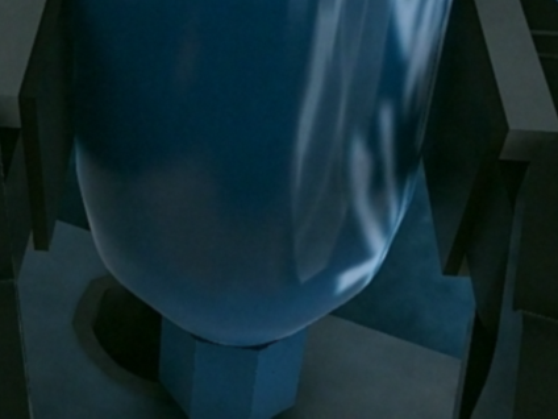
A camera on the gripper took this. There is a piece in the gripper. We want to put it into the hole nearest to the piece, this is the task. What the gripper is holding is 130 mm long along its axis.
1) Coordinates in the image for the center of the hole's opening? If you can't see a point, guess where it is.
[163, 329]
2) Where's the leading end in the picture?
[230, 370]
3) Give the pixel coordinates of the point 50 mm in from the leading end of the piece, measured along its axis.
[257, 87]
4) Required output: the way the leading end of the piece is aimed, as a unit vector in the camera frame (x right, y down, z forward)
[-0.07, 0.83, 0.55]
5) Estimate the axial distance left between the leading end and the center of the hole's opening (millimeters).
2.8 mm
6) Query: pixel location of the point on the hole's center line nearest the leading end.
[168, 316]
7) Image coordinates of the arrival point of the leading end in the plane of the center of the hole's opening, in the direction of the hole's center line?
[225, 384]
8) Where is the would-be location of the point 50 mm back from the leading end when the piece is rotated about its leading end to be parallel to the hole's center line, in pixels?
[347, 85]
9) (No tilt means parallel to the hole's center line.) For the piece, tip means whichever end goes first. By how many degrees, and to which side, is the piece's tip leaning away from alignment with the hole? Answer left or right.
12 degrees, right
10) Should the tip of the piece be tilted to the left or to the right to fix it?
The tip should be tilted to the left.
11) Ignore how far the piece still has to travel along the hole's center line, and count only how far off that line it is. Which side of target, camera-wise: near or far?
Near.
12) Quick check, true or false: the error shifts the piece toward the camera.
True
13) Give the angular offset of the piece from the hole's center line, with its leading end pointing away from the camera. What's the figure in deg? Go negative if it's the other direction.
+8
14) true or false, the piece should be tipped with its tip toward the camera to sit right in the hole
true
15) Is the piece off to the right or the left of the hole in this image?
The right
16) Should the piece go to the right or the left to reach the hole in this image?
The left
